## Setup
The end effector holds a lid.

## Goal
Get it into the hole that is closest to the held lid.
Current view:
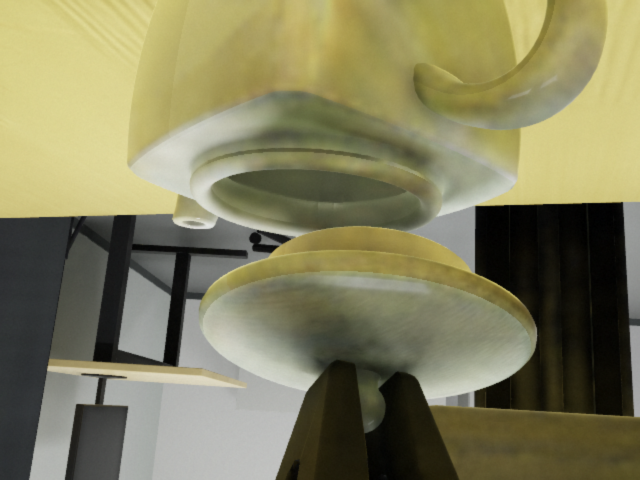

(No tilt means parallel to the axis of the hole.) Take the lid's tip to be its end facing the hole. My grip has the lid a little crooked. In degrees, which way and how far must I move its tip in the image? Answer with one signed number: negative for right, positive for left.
2°

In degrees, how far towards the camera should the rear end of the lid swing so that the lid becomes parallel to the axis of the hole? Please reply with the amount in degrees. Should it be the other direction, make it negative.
-16

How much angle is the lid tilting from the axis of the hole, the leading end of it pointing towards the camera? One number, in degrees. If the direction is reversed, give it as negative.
-16

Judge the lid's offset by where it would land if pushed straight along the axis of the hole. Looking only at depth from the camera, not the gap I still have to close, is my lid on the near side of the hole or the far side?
It's on the near side.

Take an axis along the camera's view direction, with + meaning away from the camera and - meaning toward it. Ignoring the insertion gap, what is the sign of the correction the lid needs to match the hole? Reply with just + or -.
+
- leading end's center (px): (367, 280)
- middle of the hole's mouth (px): (314, 208)
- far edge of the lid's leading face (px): (360, 322)
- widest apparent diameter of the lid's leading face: 210 px
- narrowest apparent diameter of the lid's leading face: 98 px
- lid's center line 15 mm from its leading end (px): (362, 360)
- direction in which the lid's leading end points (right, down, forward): [0.10, -0.85, 0.51]
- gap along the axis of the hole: 14.8 mm
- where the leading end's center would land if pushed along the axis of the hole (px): (371, 200)
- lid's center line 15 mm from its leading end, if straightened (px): (363, 366)
